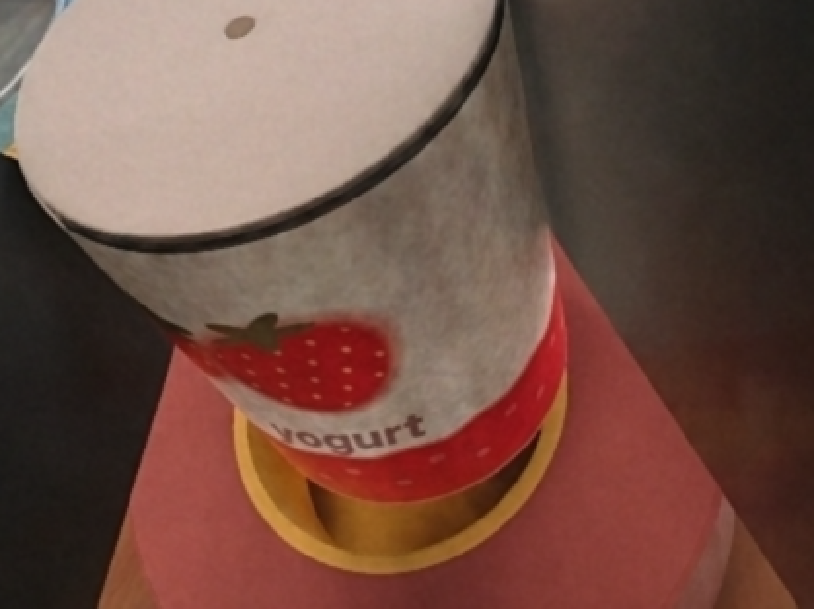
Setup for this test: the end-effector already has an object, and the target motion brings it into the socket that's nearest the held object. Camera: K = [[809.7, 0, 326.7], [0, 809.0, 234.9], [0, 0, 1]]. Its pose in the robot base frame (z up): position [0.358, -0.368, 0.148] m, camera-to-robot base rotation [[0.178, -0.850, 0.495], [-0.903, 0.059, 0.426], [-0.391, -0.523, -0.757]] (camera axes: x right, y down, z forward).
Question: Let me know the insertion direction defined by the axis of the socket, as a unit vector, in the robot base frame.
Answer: [0.00, 0.00, -1.00]

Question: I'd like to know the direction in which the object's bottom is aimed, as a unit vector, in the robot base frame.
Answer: [-0.05, 0.08, -1.00]

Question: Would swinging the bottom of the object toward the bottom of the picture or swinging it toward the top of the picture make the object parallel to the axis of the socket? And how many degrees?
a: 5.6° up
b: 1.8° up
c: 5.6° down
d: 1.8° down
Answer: b

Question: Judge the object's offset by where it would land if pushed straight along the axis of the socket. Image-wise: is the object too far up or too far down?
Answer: Too far up

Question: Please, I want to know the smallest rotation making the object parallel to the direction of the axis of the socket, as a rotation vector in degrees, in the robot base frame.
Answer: [-5, -3, 0]

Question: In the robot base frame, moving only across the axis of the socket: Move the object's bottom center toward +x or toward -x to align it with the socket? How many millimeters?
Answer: 2.8 mm -x

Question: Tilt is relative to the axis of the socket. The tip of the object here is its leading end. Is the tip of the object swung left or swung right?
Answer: It's swung left.

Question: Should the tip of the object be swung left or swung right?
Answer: It should be swung right.
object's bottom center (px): [404, 349]
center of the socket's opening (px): [387, 388]
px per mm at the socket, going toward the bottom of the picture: 6.1
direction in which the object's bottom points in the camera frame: [0.31, 0.57, 0.76]
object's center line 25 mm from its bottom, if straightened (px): [338, 264]
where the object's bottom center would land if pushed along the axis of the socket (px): [421, 371]
